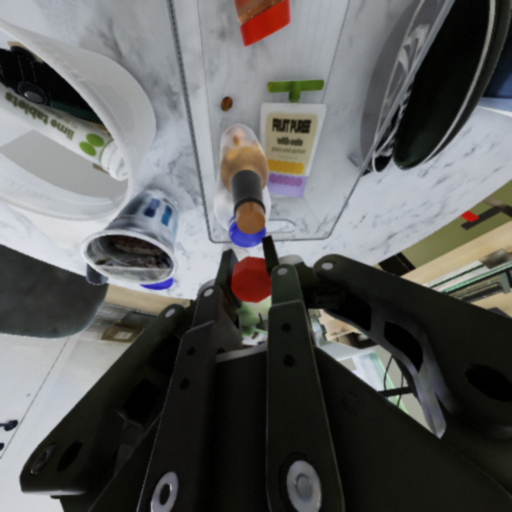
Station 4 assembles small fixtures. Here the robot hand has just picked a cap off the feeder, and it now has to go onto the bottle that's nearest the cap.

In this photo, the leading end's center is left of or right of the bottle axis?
Left
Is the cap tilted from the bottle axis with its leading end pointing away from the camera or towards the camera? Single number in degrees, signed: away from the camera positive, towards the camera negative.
23
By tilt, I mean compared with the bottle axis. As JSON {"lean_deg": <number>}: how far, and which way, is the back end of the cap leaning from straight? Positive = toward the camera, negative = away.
{"lean_deg": 23}
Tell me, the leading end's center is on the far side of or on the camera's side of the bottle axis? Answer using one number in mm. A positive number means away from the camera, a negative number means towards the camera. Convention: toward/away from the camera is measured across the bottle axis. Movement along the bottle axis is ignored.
11.1
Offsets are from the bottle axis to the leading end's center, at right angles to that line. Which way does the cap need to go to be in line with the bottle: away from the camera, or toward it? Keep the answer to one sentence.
It needs to go toward the camera.
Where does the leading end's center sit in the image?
(253, 273)
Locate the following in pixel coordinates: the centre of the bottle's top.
(251, 223)
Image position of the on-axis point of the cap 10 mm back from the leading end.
(252, 283)
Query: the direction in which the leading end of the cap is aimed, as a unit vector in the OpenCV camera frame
[0.01, -0.44, 0.90]
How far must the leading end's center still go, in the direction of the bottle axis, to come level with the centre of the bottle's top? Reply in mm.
34.6 mm
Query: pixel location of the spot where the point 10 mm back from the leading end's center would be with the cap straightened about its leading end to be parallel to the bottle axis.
(255, 287)
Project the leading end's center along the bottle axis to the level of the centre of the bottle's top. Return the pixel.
(247, 235)
